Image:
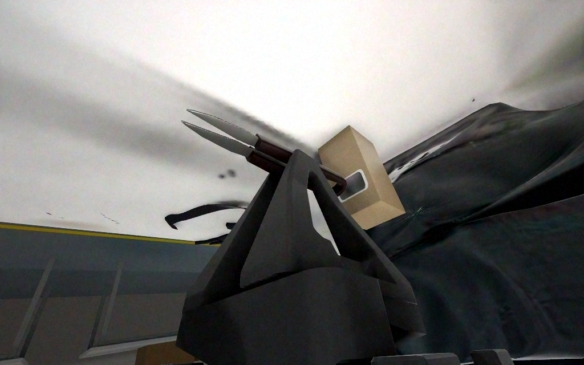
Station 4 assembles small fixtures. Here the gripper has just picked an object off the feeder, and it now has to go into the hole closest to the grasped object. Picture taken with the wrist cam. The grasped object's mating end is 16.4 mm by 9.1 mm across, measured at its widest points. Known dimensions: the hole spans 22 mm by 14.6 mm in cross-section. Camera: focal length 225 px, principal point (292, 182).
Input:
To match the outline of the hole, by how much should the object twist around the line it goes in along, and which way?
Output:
Clockwise, 23°.
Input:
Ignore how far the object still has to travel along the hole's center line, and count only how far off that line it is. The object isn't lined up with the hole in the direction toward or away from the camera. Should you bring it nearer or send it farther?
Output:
Farther
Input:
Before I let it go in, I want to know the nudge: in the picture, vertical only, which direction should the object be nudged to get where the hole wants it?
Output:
Up
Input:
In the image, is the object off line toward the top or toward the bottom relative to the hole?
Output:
Toward the bottom
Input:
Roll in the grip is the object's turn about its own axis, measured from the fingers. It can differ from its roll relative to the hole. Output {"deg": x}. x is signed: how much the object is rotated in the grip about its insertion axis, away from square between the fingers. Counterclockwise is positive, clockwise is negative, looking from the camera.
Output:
{"deg": 24}
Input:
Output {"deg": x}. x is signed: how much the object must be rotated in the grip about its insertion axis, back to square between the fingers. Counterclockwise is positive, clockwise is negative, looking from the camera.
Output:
{"deg": -24}
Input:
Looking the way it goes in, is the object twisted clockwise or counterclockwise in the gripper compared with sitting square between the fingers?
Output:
It's twisted counterclockwise in the gripper.
